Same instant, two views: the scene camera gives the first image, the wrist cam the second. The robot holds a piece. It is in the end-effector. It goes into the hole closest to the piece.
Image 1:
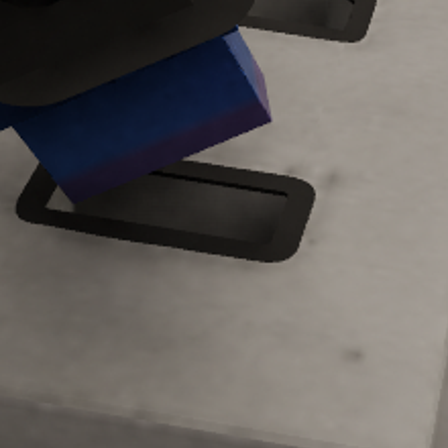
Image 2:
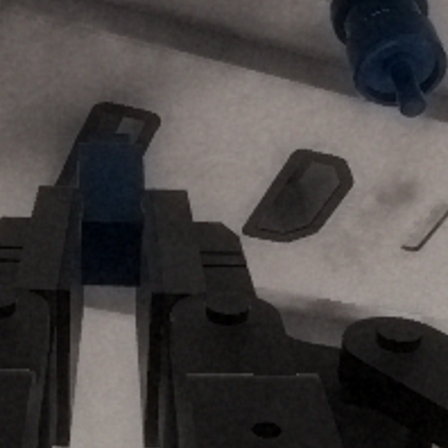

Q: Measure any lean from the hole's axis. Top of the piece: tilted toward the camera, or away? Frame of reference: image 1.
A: Toward

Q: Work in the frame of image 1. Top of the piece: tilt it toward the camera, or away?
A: Away

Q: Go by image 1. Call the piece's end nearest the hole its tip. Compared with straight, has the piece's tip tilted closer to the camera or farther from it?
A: Farther from the camera.

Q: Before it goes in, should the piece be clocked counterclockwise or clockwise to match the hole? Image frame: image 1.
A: clockwise

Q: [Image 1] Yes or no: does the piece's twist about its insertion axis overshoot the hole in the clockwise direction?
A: No

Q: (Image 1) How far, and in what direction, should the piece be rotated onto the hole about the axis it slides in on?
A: 18 degrees clockwise

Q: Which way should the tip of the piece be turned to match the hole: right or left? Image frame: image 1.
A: Left

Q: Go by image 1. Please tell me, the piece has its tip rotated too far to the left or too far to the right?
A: Too far to the right.
